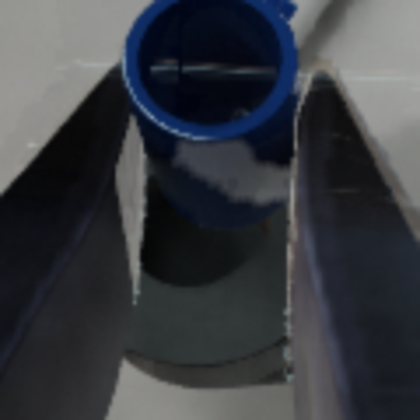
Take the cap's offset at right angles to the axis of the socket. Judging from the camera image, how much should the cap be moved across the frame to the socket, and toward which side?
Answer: 5.7 mm toward the left
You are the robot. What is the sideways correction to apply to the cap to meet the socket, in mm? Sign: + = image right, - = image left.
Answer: -5.7 mm
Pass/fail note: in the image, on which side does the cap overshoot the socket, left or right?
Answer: Right
